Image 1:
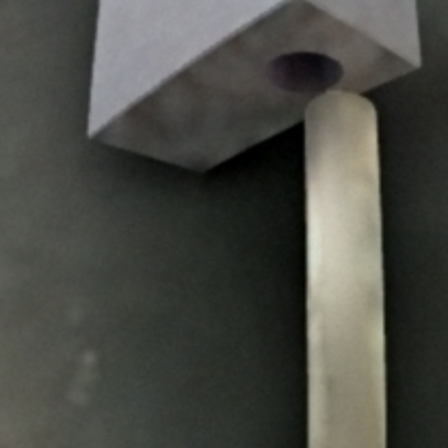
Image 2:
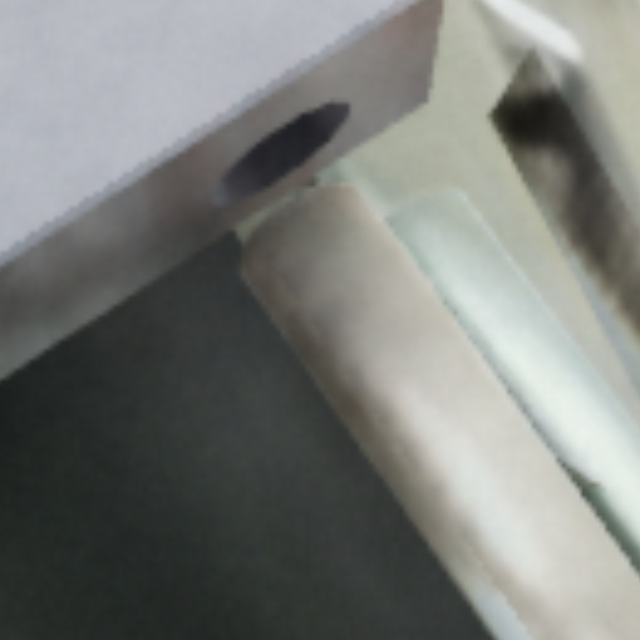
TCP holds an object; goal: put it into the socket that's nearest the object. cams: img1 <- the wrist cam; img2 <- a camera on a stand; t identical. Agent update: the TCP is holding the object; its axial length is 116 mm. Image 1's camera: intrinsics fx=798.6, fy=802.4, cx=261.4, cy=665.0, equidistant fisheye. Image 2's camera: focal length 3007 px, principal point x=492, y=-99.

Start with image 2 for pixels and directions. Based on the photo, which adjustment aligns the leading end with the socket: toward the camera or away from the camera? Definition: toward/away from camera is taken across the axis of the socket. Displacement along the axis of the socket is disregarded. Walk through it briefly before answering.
Image 2: leading end at x=289, y=214, socket at x=281, y=153
Image 1: leading end at x=339, y=103, socket at x=303, y=72
Let g be the gap along the axis, d the offset away from image 2's camera, and s the offset to the right in image 2
s ≈ -2.0 mm
In image 2 it looks 3.7 mm out along the axis: 0.97 g + 0.26 d = 3.7
In image 1 it looks 5.1 mm across the axis (right is positive): 0.83 d + 0.56 s = 5.1
Solving: g = 1.8 mm, d = 7.5 mm
So: Toward
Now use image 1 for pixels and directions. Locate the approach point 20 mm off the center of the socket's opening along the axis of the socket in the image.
x=305, y=192
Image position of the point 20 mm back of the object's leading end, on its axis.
x=343, y=221
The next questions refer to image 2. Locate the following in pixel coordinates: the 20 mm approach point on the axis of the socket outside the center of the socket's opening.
x=454, y=396
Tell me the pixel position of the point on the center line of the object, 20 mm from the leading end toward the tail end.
x=457, y=452
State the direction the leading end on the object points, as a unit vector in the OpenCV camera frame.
[-0.58, -0.77, 0.28]
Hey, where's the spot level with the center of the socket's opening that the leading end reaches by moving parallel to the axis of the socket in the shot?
x=274, y=193
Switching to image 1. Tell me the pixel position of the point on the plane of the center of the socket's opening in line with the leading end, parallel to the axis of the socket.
x=339, y=93
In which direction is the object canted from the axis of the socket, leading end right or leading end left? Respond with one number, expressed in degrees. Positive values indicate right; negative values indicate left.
0
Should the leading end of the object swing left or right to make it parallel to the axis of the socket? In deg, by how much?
0°
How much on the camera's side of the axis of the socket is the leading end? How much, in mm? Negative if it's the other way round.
-5.9
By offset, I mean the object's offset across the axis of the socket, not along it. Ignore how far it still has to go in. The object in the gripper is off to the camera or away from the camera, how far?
Away from the camera, 5.9 mm.
